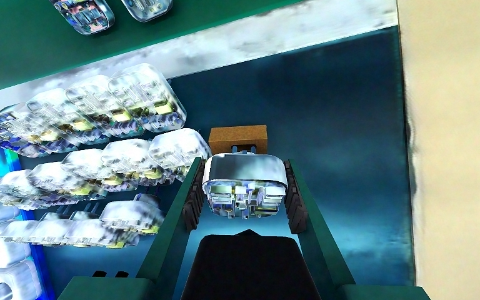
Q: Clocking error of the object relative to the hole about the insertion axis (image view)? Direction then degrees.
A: CW 7.0 deg
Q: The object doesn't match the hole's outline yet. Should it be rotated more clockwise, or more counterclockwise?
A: It should be rotated more counterclockwise.
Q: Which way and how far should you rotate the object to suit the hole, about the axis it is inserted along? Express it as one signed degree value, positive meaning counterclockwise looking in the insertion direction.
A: +7.0°
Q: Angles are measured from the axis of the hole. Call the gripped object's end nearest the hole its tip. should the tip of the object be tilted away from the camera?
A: yes
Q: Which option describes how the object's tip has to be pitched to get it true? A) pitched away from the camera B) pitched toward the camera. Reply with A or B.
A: A
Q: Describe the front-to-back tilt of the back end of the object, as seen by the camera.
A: Leaning away from the camera
